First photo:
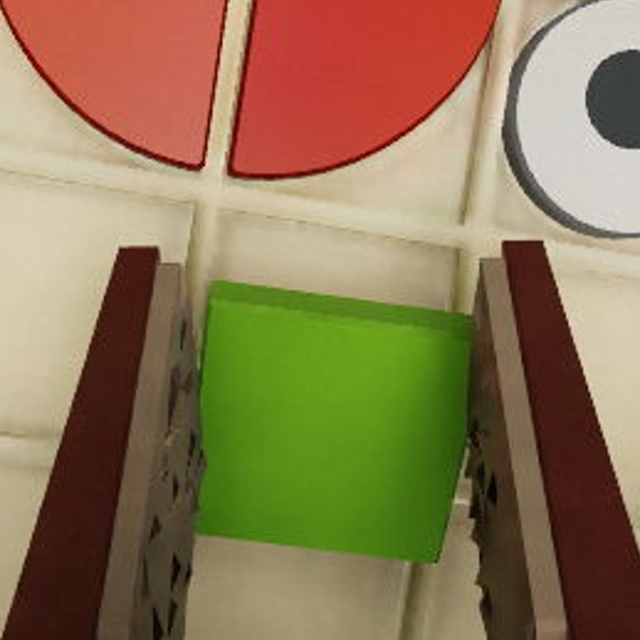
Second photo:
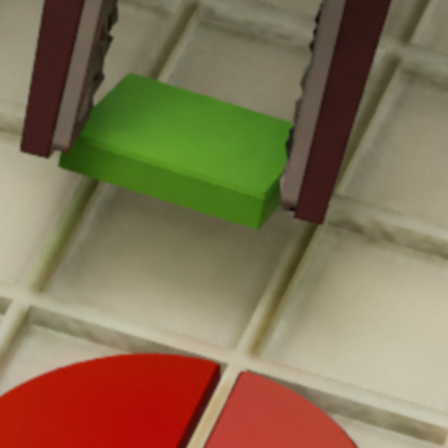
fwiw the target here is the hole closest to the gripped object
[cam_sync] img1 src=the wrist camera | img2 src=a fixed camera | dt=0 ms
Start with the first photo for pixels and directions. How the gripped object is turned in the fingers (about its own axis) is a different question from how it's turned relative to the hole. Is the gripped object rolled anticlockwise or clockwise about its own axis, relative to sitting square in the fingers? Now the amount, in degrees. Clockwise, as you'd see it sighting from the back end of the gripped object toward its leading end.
clockwise, 10 deg
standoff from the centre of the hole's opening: 8.9 mm
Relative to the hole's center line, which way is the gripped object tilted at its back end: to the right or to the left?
left
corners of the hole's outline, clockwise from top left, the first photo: [217, 205], [462, 247], [422, 498], [176, 463]
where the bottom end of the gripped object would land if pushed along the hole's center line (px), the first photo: [318, 406]
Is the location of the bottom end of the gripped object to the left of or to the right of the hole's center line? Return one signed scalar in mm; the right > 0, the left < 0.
-0.3
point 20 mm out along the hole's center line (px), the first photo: [348, 368]
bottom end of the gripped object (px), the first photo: [329, 416]
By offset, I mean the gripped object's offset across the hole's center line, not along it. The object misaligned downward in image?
Yes
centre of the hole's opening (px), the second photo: [176, 245]
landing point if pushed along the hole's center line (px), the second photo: [187, 214]
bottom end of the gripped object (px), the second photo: [187, 165]
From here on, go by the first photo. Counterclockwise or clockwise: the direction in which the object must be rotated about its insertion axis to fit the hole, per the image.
clockwise
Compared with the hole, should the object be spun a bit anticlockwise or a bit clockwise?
clockwise
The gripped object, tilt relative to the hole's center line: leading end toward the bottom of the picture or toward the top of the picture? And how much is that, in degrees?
up, 26 deg
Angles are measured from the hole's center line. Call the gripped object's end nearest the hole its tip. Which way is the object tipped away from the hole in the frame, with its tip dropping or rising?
rising
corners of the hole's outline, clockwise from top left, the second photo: [119, 145], [312, 200], [236, 350], [36, 292]
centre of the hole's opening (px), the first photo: [321, 354]
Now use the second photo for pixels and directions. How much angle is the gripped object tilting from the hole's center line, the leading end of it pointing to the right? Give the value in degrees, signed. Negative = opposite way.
-12
